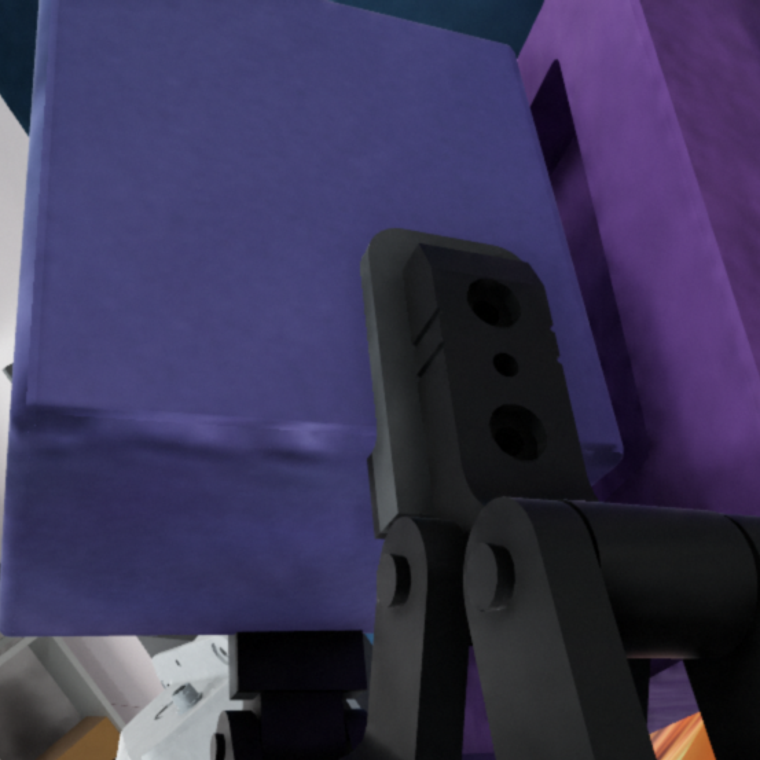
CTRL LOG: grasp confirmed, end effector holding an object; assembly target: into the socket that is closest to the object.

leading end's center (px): (463, 362)
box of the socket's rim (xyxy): [419, 53, 652, 642]
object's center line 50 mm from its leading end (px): (162, 330)
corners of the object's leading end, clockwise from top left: (520, 46), (637, 461), (413, 634), (367, 308)
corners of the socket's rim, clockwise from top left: (557, 53), (652, 455), (452, 642), (419, 321)
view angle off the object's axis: 64°
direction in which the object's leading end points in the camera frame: [0.93, 0.06, 0.37]
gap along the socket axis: 8.7 mm
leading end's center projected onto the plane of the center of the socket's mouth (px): (511, 368)
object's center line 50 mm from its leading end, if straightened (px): (159, 327)
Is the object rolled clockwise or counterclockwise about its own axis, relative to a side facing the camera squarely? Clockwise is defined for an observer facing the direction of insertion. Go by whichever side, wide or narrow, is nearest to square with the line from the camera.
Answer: counterclockwise
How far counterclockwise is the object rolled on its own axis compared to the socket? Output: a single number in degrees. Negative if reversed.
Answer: -1
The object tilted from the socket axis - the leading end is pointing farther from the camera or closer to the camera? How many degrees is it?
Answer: farther, 6°
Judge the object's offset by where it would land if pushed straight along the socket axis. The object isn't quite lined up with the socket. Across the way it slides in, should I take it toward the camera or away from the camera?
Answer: away
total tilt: 6°
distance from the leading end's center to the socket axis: 4.5 mm
